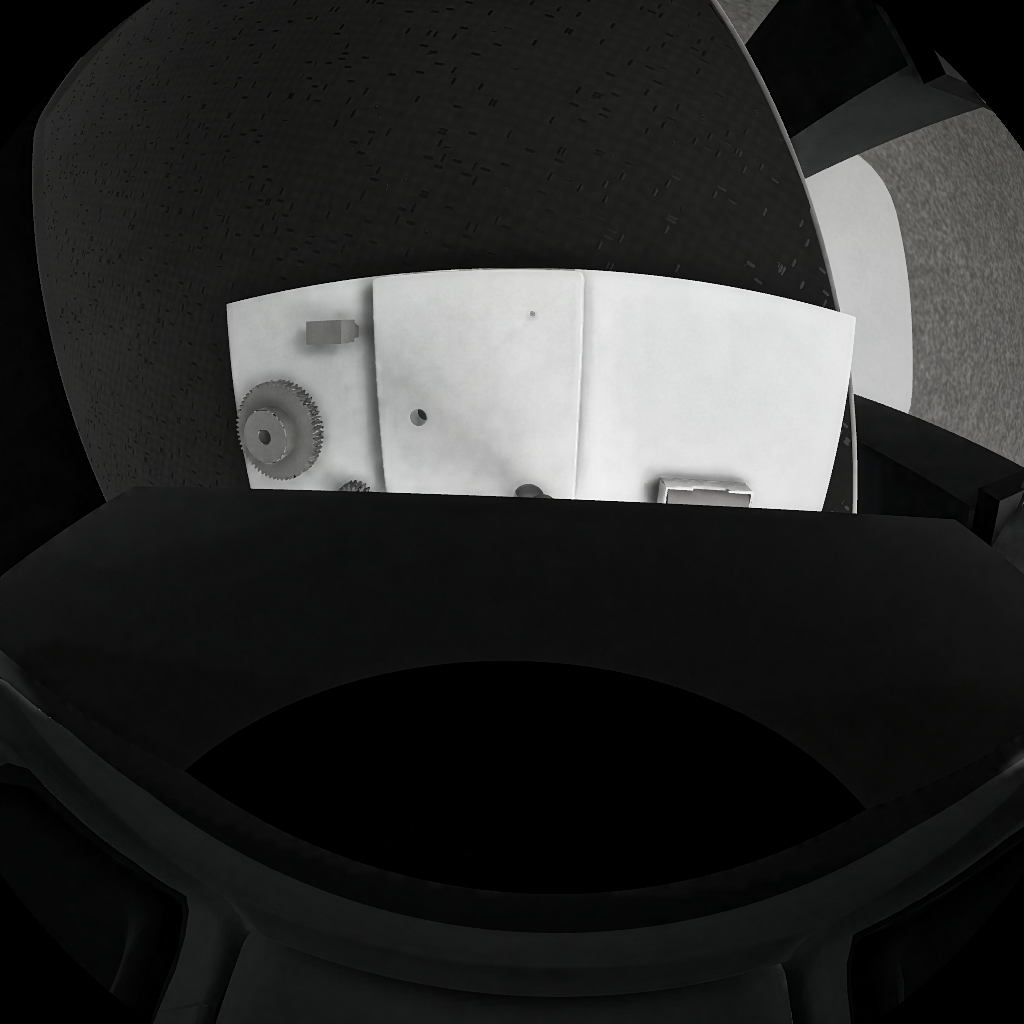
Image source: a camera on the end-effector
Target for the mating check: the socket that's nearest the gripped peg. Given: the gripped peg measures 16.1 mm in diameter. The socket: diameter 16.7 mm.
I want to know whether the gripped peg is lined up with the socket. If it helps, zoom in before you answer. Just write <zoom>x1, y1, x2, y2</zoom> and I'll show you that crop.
<zoom>480, 450, 590, 560</zoom>
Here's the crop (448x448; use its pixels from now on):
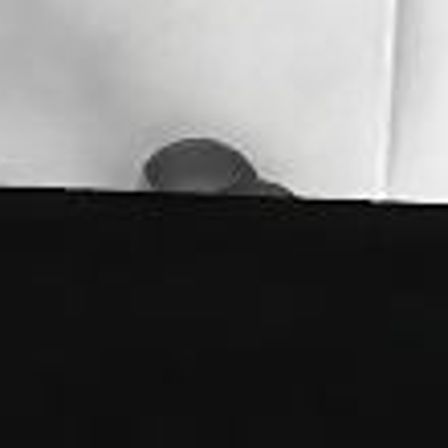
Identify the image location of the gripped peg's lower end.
[254, 239]
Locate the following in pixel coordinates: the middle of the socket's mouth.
[197, 198]
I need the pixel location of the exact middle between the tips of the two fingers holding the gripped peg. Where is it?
[251, 323]
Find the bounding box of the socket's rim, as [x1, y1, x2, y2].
[135, 139, 261, 256]
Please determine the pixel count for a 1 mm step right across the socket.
7.6
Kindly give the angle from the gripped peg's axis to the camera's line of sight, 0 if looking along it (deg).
16°
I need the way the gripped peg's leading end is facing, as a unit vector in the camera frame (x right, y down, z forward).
[0.08, -0.28, 0.96]
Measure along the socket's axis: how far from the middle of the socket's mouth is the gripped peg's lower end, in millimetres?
6 mm
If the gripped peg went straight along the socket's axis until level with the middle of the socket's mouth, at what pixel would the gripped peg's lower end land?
[256, 221]
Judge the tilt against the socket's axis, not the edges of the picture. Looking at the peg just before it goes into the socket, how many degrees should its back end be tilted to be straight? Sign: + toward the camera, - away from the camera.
-8°
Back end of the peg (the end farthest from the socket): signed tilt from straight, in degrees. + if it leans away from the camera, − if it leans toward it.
-8°
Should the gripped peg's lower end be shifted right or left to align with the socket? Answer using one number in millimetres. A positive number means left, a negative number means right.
+8
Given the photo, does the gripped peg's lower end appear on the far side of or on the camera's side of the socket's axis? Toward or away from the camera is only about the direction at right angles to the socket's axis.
Far side
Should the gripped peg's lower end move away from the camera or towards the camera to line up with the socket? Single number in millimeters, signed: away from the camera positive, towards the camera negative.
-2
